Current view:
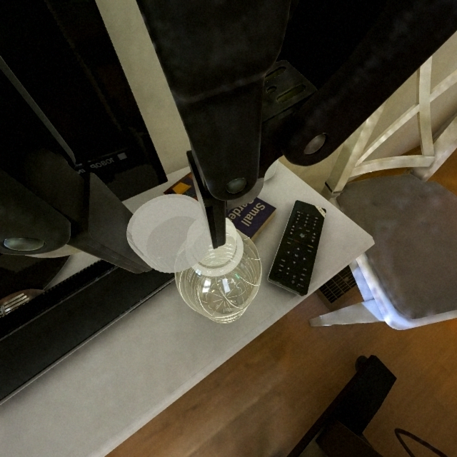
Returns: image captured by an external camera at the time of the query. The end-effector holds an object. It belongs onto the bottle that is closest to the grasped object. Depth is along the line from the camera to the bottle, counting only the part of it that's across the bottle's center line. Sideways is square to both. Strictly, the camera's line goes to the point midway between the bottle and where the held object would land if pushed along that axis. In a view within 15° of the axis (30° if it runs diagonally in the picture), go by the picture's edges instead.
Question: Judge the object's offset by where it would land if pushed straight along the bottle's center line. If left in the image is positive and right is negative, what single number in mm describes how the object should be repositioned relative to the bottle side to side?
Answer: -15.1 mm
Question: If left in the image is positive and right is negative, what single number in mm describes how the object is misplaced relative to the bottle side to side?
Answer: +15.1 mm
